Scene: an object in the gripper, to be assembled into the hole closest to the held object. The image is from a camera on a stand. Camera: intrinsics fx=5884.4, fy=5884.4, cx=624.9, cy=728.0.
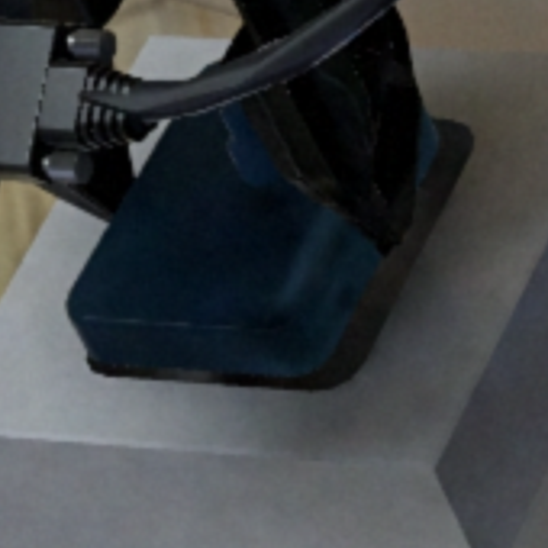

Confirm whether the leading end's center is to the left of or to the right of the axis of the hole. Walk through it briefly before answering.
Leading end at (269, 236), hole at (286, 238)
Gap along the axis ≈ 2.6 mm
Pushed straight in, it lands at (274, 247)
Its miss has a component of 14.0 px to the left
Scale that way ≈ 6.12 px/mm
Offset = 14.0 / 6.12 = 2.3 mm
Answer: Left
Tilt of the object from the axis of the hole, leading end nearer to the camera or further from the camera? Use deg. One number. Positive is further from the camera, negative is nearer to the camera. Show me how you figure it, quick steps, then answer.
If it were straight, the object would be seen about 51° from end-on
It's seen about 51° from end-on
Its rear end leans 51 - 51 = 0°
Answer: 0
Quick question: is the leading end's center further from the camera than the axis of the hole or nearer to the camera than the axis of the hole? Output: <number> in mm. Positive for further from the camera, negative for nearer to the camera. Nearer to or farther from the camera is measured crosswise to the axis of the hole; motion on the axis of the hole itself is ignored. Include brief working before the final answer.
Leading end at (269, 236), hole at (286, 238)
Gap along the axis ≈ 2.6 mm
Pushed straight in, it lands at (274, 247)
Its miss has a component of 2.6 px nearer to the camera
Scale that way ≈ 3.91 px/mm
Offset = 2.6 / 3.91 = 0.7 mm
Answer: -0.7
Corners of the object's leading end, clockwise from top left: (220, 101), (460, 112), (320, 381), (76, 364)
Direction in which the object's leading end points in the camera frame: [0.32, 0.63, 0.71]
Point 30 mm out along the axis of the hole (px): (223, 107)
